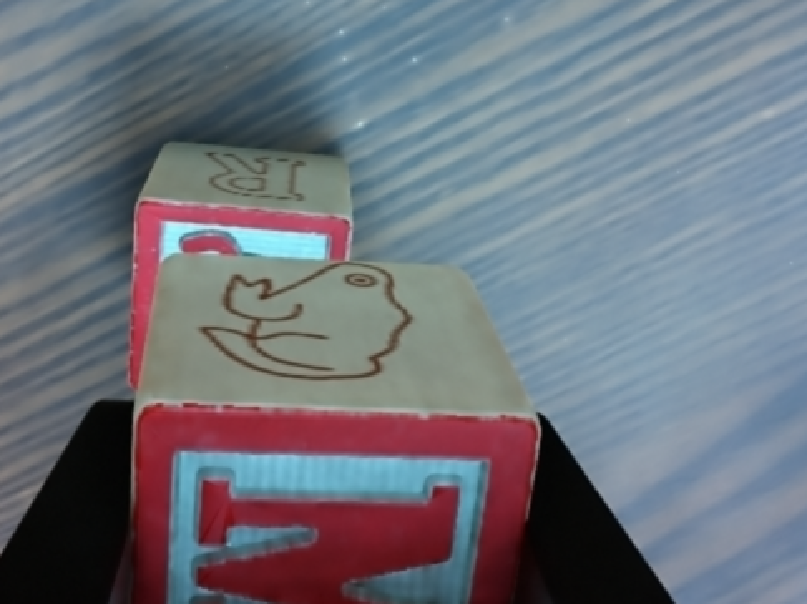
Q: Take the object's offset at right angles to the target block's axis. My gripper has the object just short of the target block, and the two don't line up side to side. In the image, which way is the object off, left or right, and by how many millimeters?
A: Right, 8.9 mm
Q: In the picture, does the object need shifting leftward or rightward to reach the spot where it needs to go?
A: It needs shifting leftward.
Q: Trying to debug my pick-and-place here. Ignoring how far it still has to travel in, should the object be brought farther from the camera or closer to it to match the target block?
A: Farther
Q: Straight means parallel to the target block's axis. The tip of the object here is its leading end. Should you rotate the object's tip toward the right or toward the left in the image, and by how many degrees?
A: Toward the right, 4°
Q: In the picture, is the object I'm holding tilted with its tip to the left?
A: Yes
